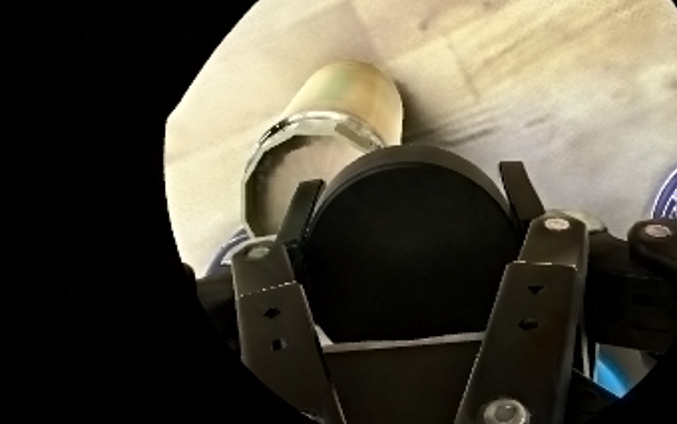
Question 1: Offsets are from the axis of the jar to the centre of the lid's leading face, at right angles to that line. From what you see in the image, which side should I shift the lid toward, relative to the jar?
The left
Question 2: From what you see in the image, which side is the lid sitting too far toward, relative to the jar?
The right
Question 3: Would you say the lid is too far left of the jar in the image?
No
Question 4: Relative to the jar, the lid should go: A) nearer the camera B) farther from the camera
B
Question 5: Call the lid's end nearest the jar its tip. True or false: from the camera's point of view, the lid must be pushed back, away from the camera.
True
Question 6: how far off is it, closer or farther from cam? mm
closer, 8.0 mm
